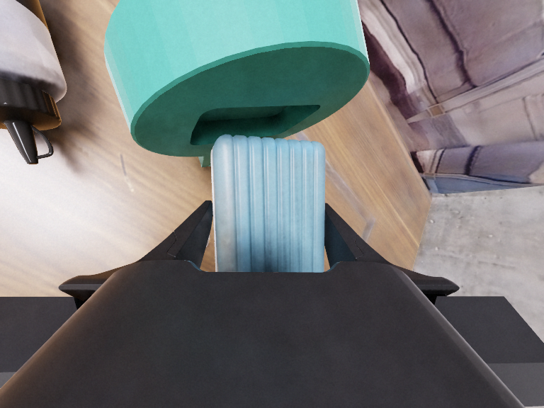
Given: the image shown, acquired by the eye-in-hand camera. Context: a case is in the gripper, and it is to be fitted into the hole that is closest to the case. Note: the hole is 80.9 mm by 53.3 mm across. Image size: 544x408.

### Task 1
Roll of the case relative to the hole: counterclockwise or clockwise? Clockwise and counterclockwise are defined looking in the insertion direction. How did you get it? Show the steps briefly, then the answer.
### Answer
Across its leading end, its midline runs from (219, 139) to (305, 145)
Matched to the hole, that would run from (221, 136) to (300, 147)
So it's rolled about 12° counterclockwise
=> Counterclockwise
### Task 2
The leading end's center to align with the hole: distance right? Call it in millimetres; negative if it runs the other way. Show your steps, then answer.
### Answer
Leading end at (265, 142), hole at (255, 126)
Gap along the axis ≈ 10.5 mm
Pushed straight in, it lands at (261, 128)
Its miss has a component of 5.7 px right
Scale that way ≈ 1.46 px/mm
Offset = 5.7 / 1.46 = 3.9 mm
=> -3.9
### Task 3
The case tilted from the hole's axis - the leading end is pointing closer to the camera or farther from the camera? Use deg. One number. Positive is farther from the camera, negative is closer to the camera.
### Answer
2
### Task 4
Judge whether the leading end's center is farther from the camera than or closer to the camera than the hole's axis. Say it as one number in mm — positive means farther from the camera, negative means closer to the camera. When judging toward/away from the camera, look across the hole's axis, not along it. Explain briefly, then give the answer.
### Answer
Leading end at (265, 142), hole at (255, 126)
Gap along the axis ≈ 10.5 mm
Pushed straight in, it lands at (261, 128)
Its miss has a component of 3.7 px farther from the camera
Scale that way ≈ 0.44 px/mm
Offset = 3.7 / 0.44 = 8.4 mm
=> 8.4
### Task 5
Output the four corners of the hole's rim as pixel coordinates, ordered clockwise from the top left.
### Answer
(200, 108), (327, 104), (281, 134), (186, 146)
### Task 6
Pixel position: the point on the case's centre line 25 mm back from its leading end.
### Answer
(266, 178)
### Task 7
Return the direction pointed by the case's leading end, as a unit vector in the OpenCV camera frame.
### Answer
[-0.01, -1.00, -0.09]
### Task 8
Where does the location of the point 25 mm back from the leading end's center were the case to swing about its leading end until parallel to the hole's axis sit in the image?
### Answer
(275, 176)
